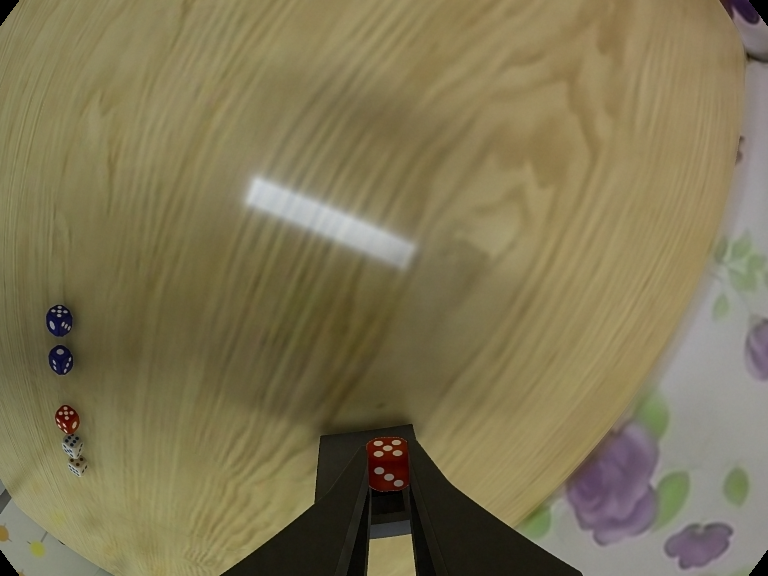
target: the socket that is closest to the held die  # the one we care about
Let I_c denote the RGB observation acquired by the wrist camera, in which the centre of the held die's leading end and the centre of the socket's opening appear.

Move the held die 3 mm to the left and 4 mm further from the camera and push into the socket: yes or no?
No. Tilt the held die's tail end 7 degrees to the left and 10 degrees nearer to the camera, pivoting on its leading end. Turn it 3 degrees anticlockwise, as seen from its tail end. Then make that move, and guide it straight in.

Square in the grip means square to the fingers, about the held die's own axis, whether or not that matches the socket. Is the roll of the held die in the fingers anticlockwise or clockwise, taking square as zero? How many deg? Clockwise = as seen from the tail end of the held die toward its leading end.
anticlockwise, 2 degrees

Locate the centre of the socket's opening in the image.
x=384, y=498

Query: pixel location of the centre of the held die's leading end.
x=388, y=478

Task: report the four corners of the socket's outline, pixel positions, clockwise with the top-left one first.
x=364, y=486, x=400, y=482, x=405, y=510, x=366, y=515

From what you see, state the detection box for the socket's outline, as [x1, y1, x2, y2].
[364, 482, 405, 515]

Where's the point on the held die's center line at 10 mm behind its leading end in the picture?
x=388, y=457

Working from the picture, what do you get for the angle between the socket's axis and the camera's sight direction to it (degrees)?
34 degrees

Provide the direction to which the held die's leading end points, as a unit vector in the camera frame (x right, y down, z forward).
[0.03, 0.99, 0.14]

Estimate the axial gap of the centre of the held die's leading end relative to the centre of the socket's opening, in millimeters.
17 mm

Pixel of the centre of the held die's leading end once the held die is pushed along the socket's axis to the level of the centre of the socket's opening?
x=393, y=504
